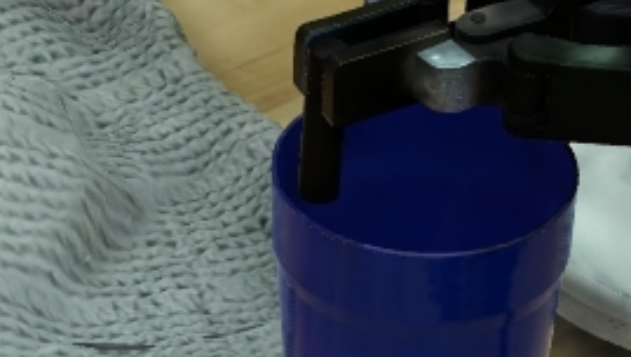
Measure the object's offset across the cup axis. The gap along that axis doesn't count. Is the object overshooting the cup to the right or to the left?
left
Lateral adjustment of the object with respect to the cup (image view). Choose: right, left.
Right
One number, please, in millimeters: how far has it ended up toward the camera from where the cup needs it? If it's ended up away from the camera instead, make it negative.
+15.9 mm
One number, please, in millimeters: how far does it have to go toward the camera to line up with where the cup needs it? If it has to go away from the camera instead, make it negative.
-15.9 mm
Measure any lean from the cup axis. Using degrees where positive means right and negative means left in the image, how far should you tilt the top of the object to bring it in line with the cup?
-2°
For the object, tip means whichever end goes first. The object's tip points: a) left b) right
a
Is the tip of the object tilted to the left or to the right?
The tip is tilted to the left.
